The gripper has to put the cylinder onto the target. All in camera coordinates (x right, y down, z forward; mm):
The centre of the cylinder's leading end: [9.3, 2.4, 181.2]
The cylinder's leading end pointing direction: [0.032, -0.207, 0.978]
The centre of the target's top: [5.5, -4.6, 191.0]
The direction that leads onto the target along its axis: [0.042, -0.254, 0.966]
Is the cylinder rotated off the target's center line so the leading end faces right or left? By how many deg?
left, 1°

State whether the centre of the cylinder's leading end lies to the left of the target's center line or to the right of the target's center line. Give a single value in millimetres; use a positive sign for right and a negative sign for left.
4.2

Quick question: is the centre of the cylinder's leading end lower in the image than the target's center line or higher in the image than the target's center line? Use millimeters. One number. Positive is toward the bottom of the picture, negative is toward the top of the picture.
4.3

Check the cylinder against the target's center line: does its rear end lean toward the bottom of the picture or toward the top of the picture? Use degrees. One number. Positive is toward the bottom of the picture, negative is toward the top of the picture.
-3
